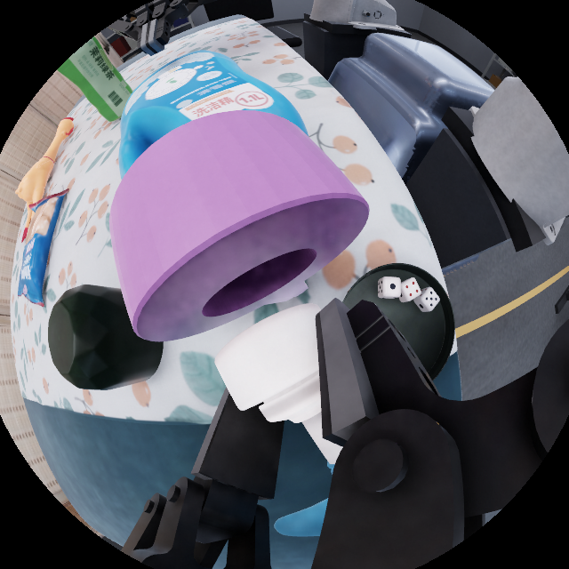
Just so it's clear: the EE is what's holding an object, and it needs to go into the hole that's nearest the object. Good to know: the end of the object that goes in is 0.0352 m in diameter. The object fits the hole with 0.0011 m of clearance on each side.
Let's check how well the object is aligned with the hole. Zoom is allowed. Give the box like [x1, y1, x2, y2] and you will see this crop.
[150, 170, 450, 470]
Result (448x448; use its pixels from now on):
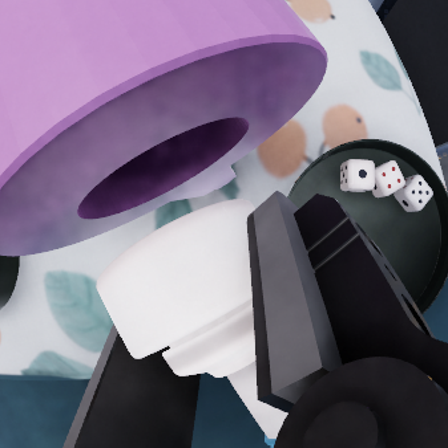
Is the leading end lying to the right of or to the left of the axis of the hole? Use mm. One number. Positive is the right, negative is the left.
-5.6
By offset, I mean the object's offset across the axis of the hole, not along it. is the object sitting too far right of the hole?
no
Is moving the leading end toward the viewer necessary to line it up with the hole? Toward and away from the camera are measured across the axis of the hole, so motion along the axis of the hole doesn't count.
yes
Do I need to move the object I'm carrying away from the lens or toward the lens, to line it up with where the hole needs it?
I need to move it toward the lens.
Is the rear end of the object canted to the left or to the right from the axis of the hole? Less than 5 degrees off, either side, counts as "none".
none
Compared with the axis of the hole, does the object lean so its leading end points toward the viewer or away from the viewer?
away
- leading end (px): x=177, y=251
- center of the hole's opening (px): x=166, y=173
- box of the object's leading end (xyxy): [95, 197, 251, 292]
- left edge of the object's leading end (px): x=103, y=292
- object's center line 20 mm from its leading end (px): x=229, y=337
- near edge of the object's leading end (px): x=157, y=227
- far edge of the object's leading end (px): x=188, y=265
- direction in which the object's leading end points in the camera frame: [-0.50, -0.75, 0.42]
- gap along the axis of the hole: 14.2 mm
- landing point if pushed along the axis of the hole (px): x=143, y=190
